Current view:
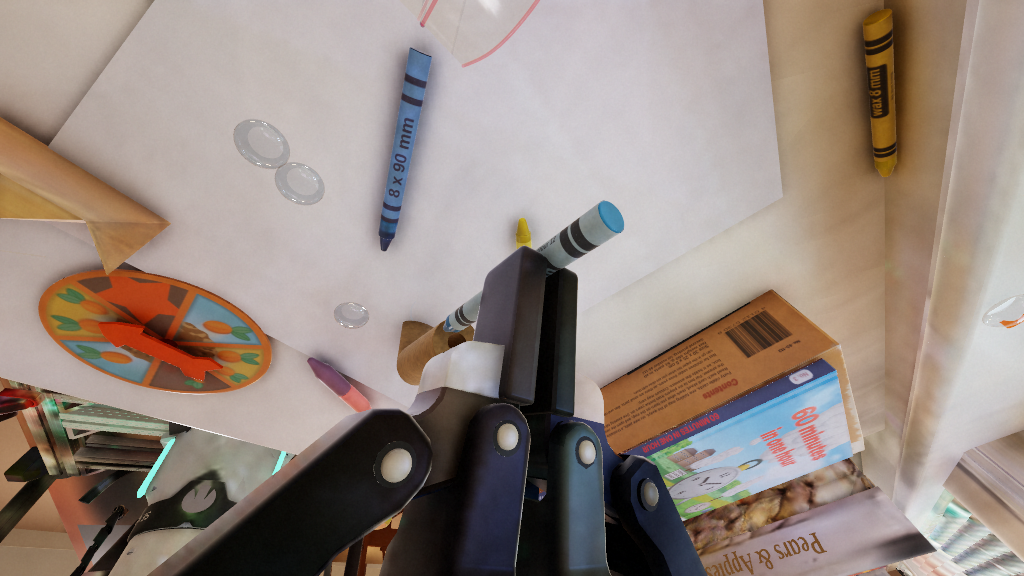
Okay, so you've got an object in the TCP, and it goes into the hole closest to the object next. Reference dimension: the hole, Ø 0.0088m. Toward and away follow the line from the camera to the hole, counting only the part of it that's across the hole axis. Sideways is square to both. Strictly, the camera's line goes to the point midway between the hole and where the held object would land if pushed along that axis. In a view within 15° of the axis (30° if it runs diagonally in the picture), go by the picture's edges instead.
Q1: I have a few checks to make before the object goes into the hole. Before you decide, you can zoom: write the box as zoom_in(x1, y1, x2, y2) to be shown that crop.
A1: zoom_in(390, 280, 490, 380)
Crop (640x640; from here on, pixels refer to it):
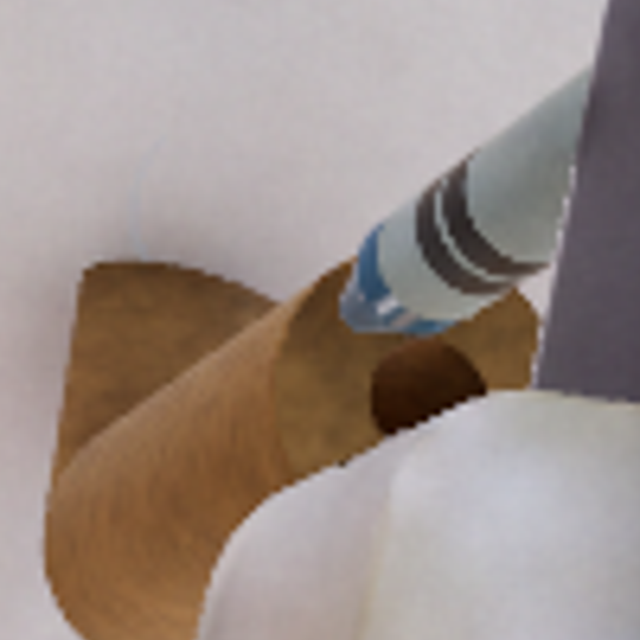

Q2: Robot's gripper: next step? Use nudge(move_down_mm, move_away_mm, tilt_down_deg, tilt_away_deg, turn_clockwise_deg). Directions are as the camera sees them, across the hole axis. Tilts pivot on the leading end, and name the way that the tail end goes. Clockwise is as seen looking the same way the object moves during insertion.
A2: nudge(7.6, 2.7, 0, 0, 0)

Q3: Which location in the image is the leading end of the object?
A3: [358, 312]

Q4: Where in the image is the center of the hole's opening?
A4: [430, 401]

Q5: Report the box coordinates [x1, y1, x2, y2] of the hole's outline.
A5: [370, 338, 488, 466]

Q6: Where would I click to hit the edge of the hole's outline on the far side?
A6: [478, 371]

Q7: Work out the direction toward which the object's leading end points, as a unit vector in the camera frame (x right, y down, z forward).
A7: [-0.55, 0.36, 0.76]

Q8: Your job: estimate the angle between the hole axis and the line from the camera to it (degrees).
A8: 29

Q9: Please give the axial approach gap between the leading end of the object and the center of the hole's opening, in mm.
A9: 2.8

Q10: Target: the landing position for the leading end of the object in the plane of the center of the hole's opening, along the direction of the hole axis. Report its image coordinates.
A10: [341, 323]

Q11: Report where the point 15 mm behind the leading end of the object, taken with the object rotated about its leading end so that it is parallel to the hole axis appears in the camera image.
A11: [457, 247]
